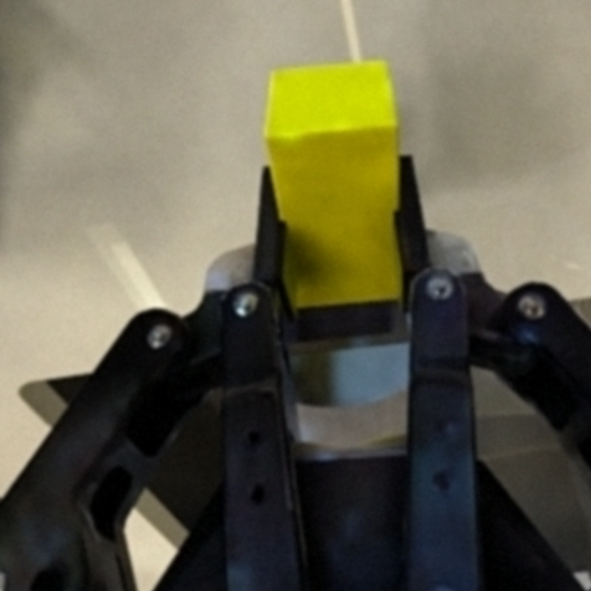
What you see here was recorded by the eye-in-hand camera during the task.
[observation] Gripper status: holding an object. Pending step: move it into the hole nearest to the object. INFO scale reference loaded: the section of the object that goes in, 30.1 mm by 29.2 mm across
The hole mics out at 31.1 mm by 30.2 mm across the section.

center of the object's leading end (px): [346, 265]
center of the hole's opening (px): [338, 294]
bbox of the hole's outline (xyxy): [286, 252, 397, 344]
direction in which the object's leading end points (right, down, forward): [0.07, 0.77, 0.64]
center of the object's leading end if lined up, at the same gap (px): [337, 285]
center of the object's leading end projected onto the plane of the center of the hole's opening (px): [347, 274]
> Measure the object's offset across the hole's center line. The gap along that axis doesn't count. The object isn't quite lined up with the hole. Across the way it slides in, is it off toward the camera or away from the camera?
away
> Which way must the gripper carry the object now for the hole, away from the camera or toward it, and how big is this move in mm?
Toward the camera, 7 mm.
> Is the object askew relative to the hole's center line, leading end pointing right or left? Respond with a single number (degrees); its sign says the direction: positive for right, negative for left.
0
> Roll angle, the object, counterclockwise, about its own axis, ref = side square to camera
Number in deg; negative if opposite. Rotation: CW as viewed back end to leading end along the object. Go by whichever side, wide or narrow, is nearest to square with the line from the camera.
-1
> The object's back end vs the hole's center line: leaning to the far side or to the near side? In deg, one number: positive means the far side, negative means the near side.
0
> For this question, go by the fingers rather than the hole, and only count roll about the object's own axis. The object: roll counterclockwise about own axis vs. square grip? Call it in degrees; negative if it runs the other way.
1
